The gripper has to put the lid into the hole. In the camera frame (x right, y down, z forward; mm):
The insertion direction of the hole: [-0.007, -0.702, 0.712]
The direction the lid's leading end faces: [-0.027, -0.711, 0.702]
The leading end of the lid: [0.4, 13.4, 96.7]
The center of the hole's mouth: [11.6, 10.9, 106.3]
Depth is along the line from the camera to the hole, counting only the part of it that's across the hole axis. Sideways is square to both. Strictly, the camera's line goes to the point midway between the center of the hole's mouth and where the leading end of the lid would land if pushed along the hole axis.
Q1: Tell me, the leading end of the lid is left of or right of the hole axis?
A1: Left
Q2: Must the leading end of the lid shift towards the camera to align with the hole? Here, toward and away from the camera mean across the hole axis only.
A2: No
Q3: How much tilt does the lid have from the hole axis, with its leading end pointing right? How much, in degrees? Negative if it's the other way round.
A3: -1
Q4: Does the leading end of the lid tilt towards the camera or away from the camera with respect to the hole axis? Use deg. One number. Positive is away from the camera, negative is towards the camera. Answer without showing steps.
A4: -1
